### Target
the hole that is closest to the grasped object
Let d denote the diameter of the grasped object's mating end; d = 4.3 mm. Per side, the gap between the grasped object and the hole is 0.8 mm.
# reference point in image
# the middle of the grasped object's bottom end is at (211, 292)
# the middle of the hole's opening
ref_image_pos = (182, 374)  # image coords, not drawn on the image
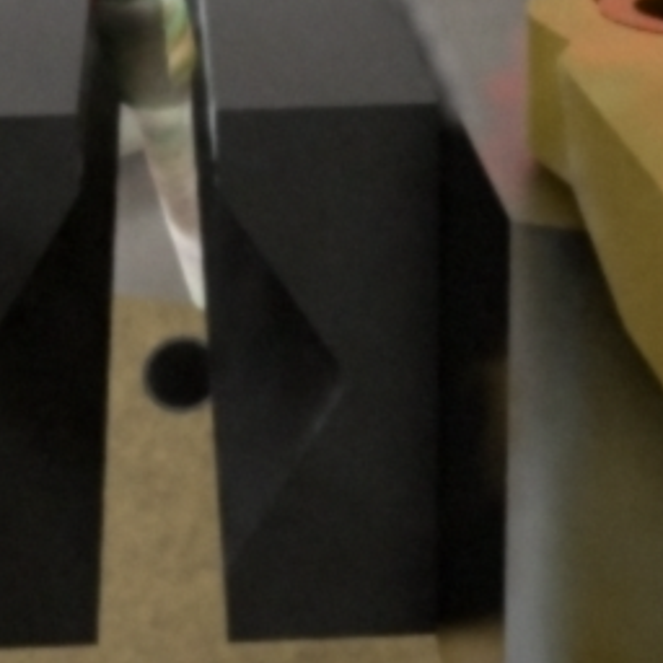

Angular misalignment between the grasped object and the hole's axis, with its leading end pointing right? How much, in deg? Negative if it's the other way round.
-1
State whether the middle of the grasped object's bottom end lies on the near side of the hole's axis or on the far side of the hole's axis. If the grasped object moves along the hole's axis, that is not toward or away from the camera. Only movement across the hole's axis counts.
Far side
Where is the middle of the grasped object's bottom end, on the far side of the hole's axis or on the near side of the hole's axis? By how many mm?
Far side, 2 mm
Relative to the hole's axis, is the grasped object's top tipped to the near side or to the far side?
Far side
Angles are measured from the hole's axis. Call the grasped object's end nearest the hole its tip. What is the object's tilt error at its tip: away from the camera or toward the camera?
The tip is off by 2° toward the camera.
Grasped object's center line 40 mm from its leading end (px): (147, 20)
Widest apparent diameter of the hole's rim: 71 px
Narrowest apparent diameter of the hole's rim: 66 px
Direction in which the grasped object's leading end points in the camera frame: [0.10, 0.58, 0.81]
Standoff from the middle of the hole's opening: 9 mm
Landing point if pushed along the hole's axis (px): (224, 337)
